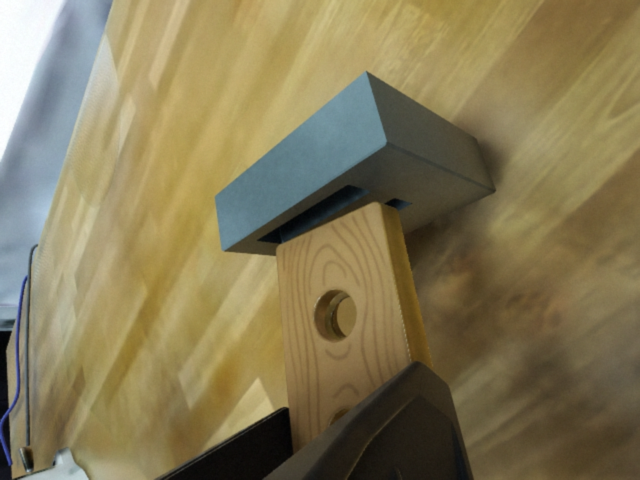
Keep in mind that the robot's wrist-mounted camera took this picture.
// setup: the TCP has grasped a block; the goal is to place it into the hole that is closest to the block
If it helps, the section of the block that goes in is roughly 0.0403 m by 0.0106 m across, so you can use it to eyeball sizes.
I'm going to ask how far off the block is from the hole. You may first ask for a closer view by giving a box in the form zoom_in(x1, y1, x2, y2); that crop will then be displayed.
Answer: zoom_in(150, 100, 530, 480)
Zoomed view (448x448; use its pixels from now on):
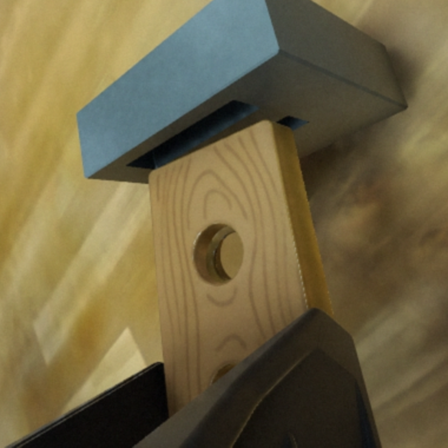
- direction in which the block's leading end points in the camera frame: [-0.13, -0.92, 0.36]
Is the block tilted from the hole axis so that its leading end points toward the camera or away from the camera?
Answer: away
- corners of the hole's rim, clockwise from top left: (124, 166), (231, 99), (262, 108), (155, 169)
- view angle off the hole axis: 67.8 deg
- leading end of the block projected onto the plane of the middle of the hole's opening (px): (210, 133)
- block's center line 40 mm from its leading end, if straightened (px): (249, 307)
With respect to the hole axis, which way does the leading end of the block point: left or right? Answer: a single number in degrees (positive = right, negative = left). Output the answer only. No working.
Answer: 3.9
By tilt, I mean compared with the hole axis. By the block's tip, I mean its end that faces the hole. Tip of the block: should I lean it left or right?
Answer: Left.
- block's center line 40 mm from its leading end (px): (238, 309)
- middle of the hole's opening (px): (188, 139)
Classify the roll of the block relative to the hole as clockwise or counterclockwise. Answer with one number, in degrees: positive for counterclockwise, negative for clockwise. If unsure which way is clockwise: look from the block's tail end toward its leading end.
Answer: -4.2
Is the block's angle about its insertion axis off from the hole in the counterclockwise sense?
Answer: No.
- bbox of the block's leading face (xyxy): [150, 115, 284, 175]
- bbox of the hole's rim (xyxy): [124, 99, 262, 169]
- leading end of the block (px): (213, 147)
